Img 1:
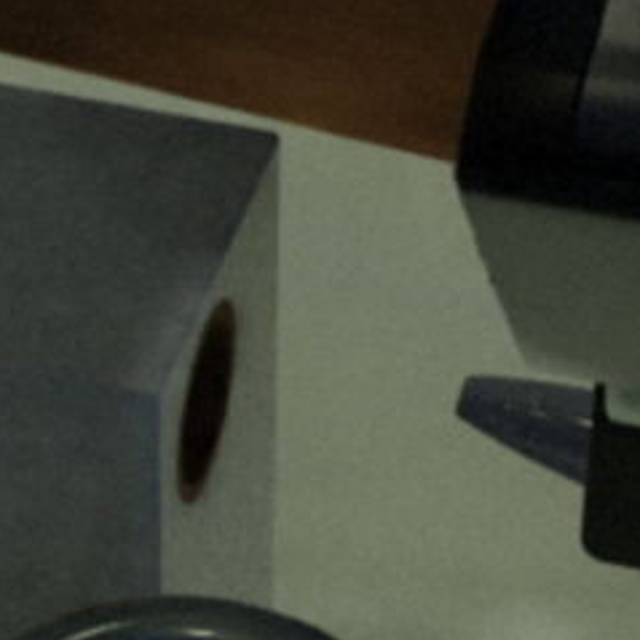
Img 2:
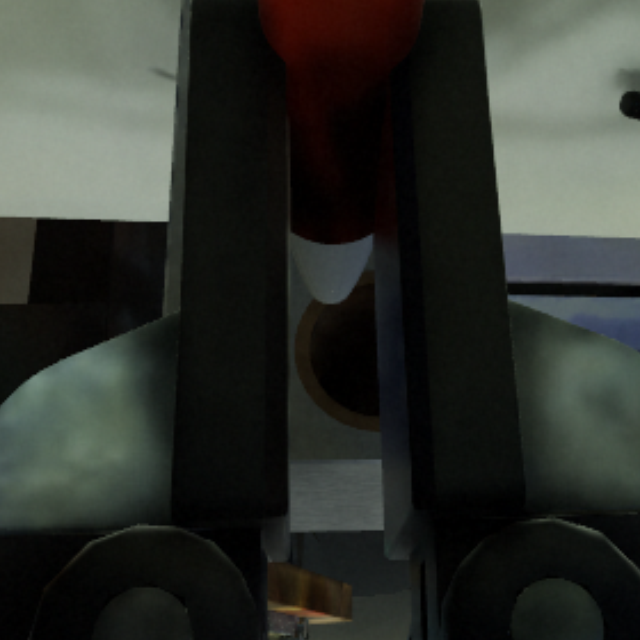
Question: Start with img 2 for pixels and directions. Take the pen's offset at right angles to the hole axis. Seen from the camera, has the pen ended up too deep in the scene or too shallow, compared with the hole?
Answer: Too shallow

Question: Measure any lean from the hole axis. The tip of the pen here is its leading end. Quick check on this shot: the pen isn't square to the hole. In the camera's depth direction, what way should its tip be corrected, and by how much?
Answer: Away from the camera, 9°

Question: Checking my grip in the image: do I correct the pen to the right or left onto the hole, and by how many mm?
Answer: Right, 6 mm

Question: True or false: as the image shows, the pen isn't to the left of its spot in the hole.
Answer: False
